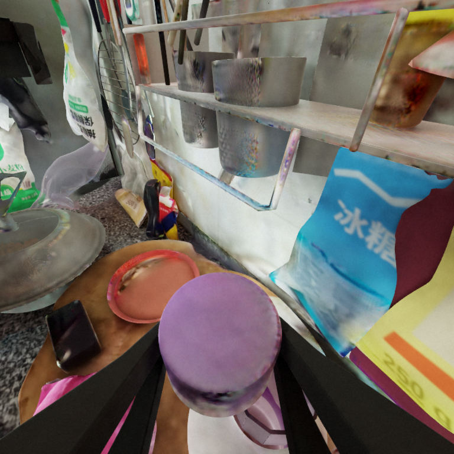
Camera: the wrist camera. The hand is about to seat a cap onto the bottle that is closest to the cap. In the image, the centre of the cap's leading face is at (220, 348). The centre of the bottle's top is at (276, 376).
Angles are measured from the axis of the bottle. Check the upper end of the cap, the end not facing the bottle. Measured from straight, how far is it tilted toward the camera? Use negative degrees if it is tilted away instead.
3°

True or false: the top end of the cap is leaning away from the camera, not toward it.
False
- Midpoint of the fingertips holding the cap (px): (220, 326)
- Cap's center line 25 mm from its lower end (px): (220, 323)
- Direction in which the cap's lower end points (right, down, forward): [-0.03, 0.75, 0.66]
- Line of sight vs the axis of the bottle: 21°
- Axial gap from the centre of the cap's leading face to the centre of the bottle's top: 15.3 mm
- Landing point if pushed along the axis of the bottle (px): (219, 362)
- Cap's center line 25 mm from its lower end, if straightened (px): (221, 320)
